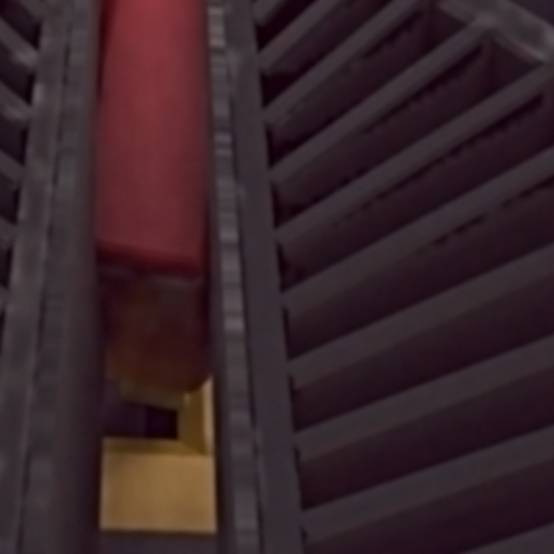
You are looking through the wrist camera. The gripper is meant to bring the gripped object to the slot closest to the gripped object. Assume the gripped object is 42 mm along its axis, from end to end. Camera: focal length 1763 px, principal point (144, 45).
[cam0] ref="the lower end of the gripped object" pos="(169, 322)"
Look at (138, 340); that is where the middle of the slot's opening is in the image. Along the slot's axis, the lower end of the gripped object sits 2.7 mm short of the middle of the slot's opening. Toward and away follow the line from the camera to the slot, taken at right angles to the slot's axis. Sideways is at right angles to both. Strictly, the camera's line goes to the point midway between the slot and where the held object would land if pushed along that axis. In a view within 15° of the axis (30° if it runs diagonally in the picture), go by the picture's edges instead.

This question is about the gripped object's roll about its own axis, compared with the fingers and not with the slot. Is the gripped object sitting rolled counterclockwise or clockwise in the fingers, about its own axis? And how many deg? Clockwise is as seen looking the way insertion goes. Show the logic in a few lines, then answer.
Across its lower end, its midline runs from (137, 316) to (201, 328)
Square in the fingers, that would run from (136, 322) to (202, 321)
So it's rolled about 11° clockwise
Answer: Clockwise, 11°

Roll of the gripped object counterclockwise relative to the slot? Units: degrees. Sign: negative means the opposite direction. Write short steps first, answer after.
Across its lower end, its midline runs from (137, 316) to (201, 328)
Matched to the slot, that would run from (136, 322) to (202, 322)
So it's rolled about 11° clockwise
Answer: -11

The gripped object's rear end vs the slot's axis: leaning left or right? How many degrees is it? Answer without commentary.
Left, 6°

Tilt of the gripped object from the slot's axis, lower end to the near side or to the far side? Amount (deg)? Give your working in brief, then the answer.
Lower end at (169, 322)
30 mm back along its center line: (165, 180)
If it were straight, that would be at (263, 112)
The difference has a component of 94.9 px to the near side
At about 16.87 px/mm, that's 94.9 / 16.87 = 5.6 mm
Its rear end leans asin(5.6 / 30) = 11° that way, so its lower end points to the far side
Answer: Far side, 11°

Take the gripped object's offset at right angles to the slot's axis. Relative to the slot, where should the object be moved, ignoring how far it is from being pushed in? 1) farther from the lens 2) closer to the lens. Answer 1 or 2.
2

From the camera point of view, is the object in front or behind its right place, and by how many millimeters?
Behind, 1.0 mm

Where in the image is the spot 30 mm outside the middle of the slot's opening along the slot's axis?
(222, 140)

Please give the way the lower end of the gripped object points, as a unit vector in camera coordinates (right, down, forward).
[0.02, 0.39, 0.92]

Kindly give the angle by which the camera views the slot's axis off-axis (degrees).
22°

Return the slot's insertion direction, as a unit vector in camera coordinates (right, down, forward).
[-0.15, 0.50, 0.85]

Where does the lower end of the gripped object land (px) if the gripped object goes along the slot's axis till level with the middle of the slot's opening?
(163, 336)
